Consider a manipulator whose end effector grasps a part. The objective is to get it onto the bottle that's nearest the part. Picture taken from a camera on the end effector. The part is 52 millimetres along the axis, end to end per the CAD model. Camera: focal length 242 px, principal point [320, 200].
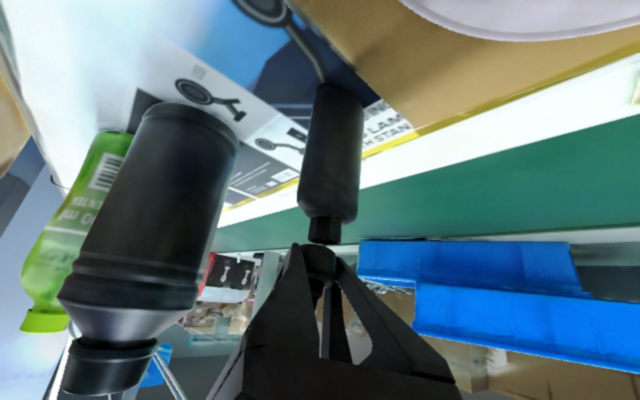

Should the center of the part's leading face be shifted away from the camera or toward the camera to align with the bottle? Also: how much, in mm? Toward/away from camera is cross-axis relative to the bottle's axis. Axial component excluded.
Unclear from this view: probably between 10.0 mm toward and 4.0 mm away. A closer look or another angle would help.
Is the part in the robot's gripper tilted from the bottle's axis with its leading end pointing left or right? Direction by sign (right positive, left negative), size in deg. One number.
-0.7
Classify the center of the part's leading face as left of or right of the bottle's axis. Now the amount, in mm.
5.0 mm left
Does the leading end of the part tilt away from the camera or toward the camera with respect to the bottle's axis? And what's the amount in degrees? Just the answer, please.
19.9 degrees away
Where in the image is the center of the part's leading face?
[314, 254]
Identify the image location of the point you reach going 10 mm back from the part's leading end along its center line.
[312, 270]
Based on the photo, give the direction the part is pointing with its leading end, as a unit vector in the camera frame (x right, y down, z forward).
[0.10, -0.75, 0.65]
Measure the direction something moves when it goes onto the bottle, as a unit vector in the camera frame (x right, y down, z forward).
[0.13, -0.93, 0.35]
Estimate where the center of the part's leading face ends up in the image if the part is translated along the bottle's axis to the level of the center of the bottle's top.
[316, 240]
